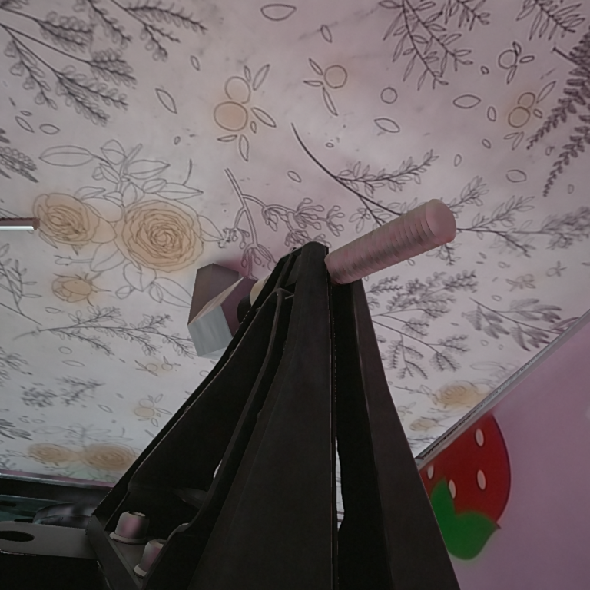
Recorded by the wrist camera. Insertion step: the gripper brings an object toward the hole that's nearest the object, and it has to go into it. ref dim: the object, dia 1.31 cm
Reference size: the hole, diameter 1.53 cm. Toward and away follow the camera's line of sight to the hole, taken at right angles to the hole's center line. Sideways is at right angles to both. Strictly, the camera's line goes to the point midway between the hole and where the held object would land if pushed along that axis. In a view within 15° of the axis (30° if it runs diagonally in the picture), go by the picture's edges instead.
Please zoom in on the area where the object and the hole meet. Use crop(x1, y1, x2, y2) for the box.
crop(180, 200, 390, 410)
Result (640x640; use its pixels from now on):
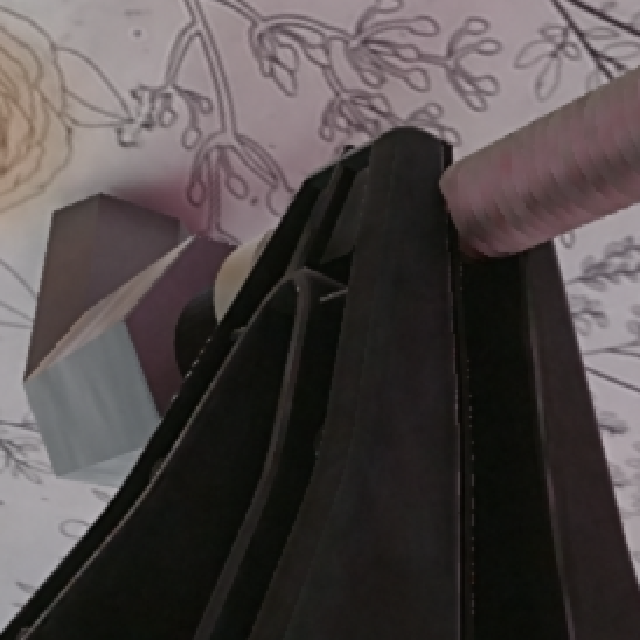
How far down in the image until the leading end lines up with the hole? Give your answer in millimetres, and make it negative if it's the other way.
2.3
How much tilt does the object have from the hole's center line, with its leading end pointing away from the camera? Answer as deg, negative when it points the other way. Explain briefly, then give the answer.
Leading end at (271, 306)
30 mm back along its center line: (458, 219)
If it were straight, that would be at (429, 227)
The difference has a component of 30.9 px farther from the camera
At about 10.49 px/mm, that's 30.9 / 10.49 = 2.9 mm
Its tail end leans asin(2.9 / 30) = 6° that way, so its leading end points closer to the camera
Final answer: -6
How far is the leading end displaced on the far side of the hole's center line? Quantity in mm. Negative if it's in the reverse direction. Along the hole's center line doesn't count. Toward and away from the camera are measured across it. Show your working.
Leading end at (271, 306), hole at (238, 347)
Gap along the axis ≈ 20.4 mm
Pushed straight in, it lands at (196, 344)
Its miss has a component of 36.8 px closer to the camera
Scale that way ≈ 8.2 px/mm
Offset = 36.8 / 8.2 = 4.5 mm
Final answer: -4.5
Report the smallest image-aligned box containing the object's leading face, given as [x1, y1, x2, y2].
[211, 242, 328, 373]
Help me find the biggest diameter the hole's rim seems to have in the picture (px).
136
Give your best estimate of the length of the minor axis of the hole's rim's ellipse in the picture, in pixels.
123
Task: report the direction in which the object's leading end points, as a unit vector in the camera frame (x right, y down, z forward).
[-0.54, 0.24, 0.81]
